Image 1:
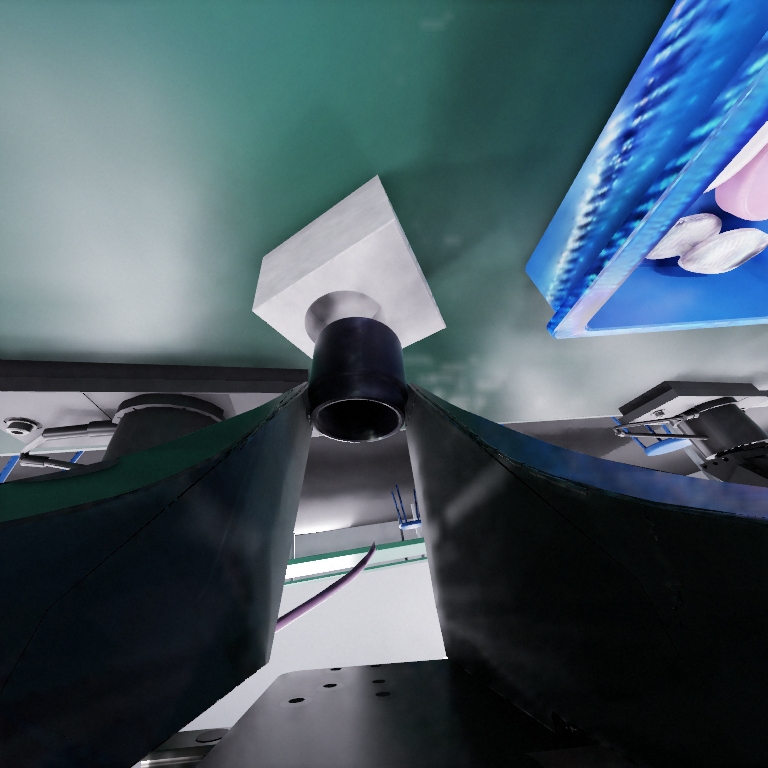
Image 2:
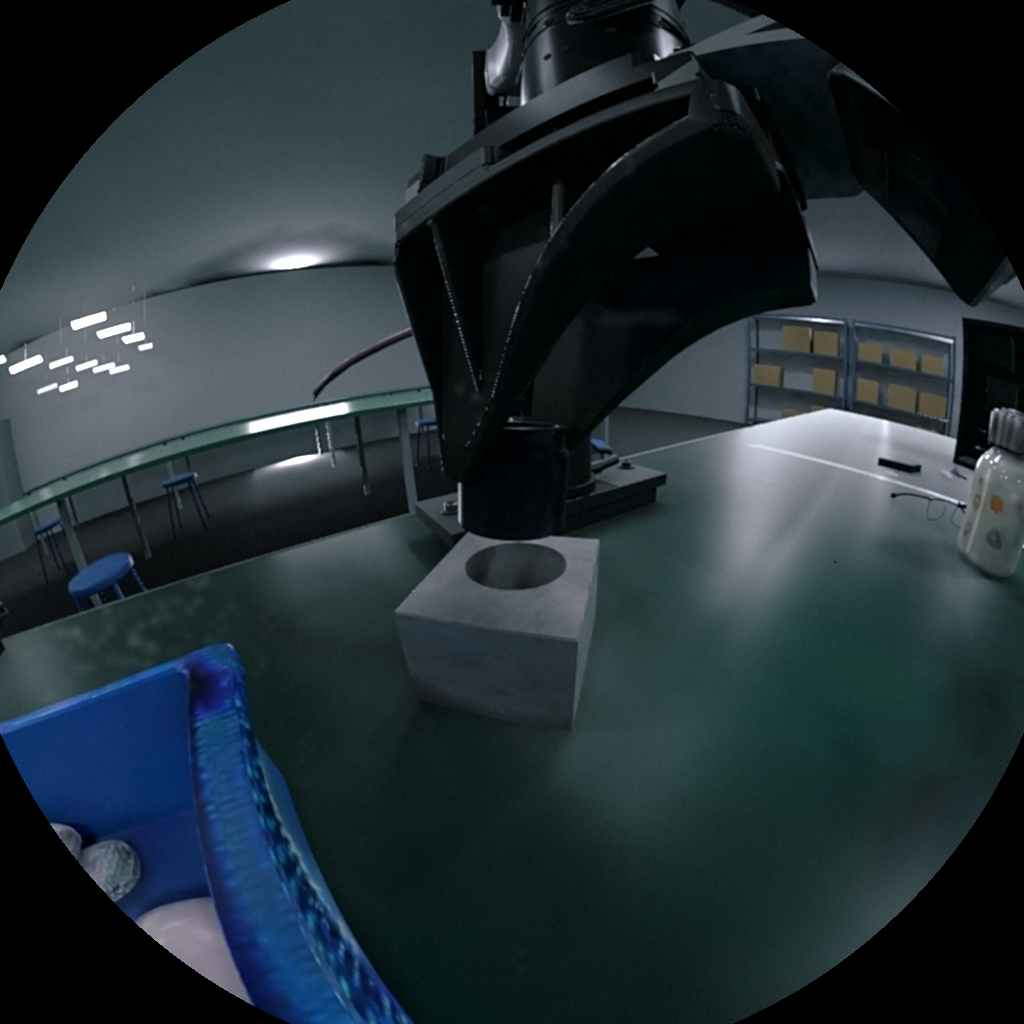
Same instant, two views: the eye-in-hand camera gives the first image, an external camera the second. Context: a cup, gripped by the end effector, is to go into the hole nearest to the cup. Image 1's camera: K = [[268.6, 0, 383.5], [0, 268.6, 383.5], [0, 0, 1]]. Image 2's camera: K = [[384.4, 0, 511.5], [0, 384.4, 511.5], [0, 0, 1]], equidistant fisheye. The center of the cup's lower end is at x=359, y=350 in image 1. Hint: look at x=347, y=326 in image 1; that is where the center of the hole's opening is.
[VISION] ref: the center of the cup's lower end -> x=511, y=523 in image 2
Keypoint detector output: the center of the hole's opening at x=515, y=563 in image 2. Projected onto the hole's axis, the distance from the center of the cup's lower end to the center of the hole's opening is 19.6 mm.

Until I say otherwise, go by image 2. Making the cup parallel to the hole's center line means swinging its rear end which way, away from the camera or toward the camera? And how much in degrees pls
3.5° toward

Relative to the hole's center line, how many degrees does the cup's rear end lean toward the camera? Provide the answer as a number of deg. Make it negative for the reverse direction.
-3.5

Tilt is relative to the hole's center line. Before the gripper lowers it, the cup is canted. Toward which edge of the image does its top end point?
Right

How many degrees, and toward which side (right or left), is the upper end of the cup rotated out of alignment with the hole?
4.5° to the right

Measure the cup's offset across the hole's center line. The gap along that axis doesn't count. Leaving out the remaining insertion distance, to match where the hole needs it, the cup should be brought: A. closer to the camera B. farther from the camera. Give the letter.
B

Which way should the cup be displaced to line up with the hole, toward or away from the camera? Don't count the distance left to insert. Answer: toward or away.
away
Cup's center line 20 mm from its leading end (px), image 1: x=359, y=387
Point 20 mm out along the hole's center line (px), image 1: x=350, y=356
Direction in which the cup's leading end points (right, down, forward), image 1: [-0.06, -0.80, 0.60]
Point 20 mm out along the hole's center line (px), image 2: x=513, y=517
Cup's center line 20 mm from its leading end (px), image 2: x=512, y=469
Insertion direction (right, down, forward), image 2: [0.05, 0.93, 0.36]
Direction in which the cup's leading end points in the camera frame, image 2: [-0.02, 0.95, 0.30]
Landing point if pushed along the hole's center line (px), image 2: x=514, y=570
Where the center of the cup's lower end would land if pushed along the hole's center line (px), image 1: x=355, y=320
